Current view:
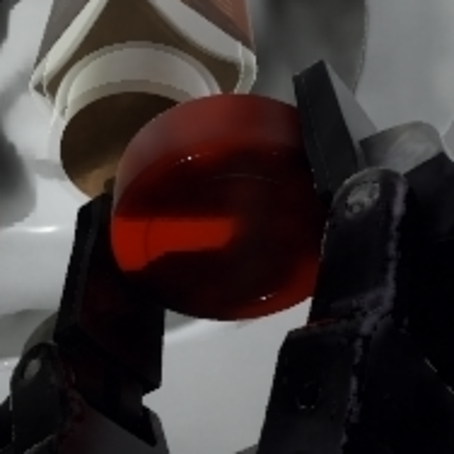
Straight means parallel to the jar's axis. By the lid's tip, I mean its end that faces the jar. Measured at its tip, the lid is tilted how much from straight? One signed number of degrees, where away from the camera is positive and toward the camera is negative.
+3.2°
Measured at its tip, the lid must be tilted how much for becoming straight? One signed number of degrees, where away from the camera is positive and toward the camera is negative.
-3.2°
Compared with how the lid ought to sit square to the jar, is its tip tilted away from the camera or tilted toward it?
Away from the camera
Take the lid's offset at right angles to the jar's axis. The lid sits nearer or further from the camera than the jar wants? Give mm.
Nearer, 4 mm.
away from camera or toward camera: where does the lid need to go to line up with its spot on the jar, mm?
away from camera, 4 mm
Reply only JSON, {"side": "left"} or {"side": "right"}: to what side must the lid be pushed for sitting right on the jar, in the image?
{"side": "left"}
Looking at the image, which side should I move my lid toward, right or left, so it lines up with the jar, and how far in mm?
Left, 19 mm
